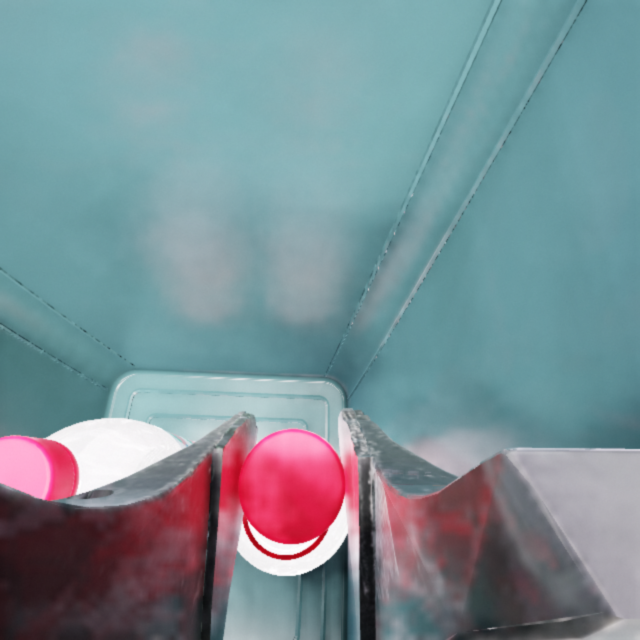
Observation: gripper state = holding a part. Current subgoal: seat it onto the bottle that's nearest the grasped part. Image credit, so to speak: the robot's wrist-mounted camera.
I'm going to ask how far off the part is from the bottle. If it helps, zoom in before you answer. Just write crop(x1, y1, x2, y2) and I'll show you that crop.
crop(190, 330, 420, 560)
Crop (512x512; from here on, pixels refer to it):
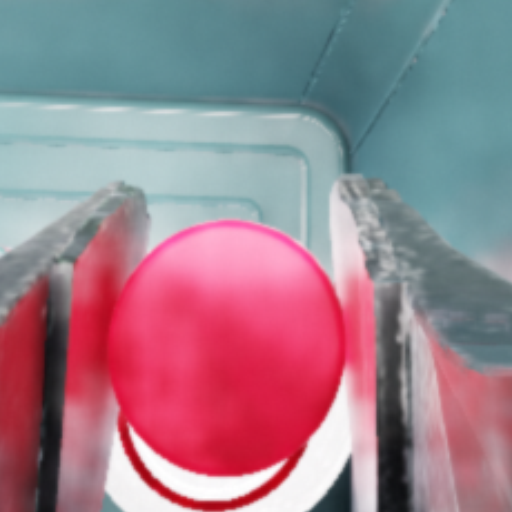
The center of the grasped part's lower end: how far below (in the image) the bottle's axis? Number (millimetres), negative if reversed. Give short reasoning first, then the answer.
Leading end at [234, 336], bottle at [215, 402]
Gap along the axis ≈ 3.2 mm
Pushed straight on, it lands at [234, 336]
Its miss has a component of 65.7 px up in the image
Scale that way ≈ 7.59 px/mm
Offset = 65.7 / 7.59 = 8.7 mm
So: -8.7
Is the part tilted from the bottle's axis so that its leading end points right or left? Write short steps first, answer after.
Leading end at [234, 336]
10 mm back along its center line: [228, 341]
If it were straight, that would be at [234, 336]
The difference has a component of 6.7 px left
At about 7.59 px/mm, that's 6.7 / 7.59 = 0.9 mm
Its back end leans asin(0.9 / 10) = 5° that way, so its leading end points right
So: right
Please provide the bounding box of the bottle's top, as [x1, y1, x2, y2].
[128, 309, 301, 501]
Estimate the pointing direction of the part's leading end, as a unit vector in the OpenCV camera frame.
[0.03, 0.31, 0.95]
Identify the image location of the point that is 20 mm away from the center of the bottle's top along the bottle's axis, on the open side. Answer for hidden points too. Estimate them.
[212, 413]
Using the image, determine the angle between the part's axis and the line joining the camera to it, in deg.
6°
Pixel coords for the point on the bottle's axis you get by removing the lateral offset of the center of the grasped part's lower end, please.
[215, 403]
